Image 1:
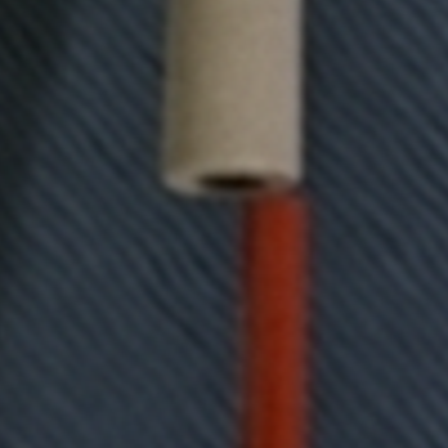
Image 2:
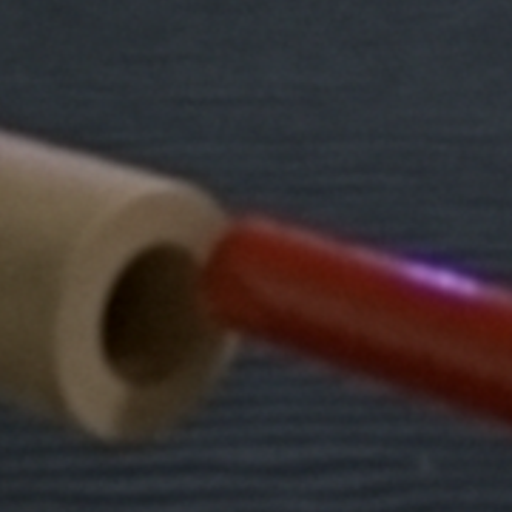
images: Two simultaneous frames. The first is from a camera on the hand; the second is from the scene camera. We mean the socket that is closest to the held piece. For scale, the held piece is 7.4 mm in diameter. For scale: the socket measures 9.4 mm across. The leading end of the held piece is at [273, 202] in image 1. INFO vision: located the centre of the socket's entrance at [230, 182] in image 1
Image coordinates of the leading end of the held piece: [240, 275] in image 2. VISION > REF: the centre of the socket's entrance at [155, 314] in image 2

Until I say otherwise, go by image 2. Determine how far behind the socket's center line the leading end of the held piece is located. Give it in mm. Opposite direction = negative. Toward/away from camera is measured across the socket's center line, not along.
4
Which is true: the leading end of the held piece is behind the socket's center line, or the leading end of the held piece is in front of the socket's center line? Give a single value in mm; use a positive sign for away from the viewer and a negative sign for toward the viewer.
4
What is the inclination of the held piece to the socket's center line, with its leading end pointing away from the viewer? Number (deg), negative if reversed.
0
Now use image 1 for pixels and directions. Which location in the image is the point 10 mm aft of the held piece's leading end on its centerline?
[273, 285]
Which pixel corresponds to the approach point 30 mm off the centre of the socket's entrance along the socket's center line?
[225, 437]
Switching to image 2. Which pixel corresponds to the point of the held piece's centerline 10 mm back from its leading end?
[358, 313]
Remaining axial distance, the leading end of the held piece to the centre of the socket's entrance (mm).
3 mm
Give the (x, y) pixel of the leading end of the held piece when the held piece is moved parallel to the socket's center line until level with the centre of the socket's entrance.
[211, 266]
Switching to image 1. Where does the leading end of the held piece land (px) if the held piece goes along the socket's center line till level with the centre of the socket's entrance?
[273, 181]
